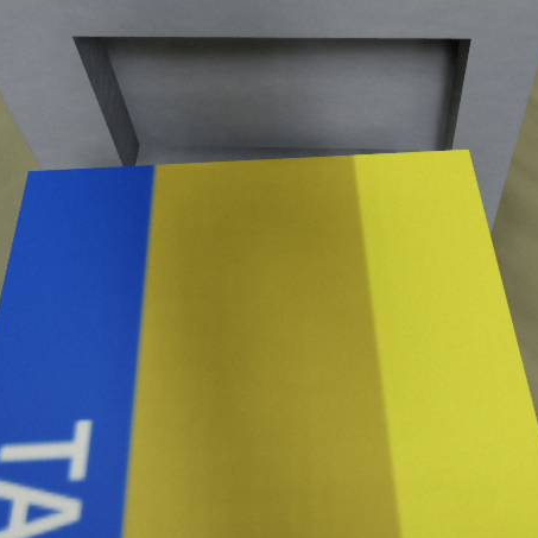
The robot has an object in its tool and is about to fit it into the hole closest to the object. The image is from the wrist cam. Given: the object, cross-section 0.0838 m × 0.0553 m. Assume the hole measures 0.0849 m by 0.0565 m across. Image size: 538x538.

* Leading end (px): [257, 246]
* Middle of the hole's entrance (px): [277, 122]
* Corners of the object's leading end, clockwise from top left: [28, 171], [468, 149], [436, 305], [91, 322]
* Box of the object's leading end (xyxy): [28, 149, 468, 322]
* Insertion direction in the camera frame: [0.06, -0.83, 0.56]
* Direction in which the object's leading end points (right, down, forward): [-0.05, -0.77, 0.64]
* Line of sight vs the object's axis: 54 deg
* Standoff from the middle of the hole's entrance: 34.8 mm
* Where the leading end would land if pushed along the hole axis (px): [270, 122]
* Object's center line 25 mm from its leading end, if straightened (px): [246, 354]
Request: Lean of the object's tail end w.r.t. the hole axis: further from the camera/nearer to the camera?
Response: Nearer
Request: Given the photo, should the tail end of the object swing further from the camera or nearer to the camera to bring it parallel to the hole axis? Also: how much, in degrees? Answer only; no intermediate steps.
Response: 6 deg further
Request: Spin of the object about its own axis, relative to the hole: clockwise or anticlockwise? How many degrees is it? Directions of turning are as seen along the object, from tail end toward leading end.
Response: 2 deg clockwise
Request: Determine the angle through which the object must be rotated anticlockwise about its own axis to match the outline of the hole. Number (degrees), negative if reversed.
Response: 2
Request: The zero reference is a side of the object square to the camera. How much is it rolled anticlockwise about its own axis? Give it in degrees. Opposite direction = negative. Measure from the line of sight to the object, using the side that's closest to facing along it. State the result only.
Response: 3
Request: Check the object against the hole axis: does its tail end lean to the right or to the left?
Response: Right
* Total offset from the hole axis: 1.6 mm
